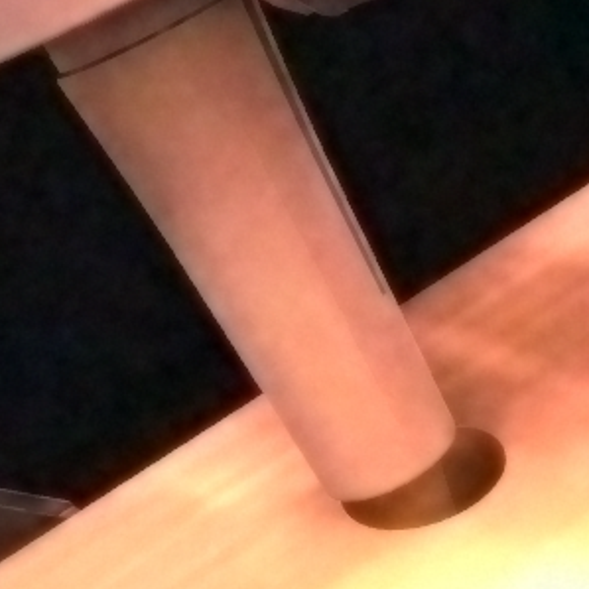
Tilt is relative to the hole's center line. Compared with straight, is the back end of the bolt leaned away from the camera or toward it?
Away from the camera

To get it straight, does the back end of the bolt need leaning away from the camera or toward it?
Toward the camera

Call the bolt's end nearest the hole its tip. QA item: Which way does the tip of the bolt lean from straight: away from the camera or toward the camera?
The tip leans 8° toward the camera.

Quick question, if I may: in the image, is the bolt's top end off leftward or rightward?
It is off 9° leftward.

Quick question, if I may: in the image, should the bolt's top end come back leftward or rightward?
It should come back 9° rightward.

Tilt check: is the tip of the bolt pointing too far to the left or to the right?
right

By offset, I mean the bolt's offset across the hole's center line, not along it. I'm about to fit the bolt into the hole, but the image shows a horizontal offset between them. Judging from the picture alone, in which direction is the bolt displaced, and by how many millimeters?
Left, 2 mm.

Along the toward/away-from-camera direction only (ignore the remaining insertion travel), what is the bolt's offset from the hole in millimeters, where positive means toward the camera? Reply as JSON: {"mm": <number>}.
{"mm": 1}

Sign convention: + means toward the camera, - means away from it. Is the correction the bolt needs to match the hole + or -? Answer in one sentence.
The correction is -.

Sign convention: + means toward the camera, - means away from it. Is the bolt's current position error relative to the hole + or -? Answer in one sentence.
The error is +.
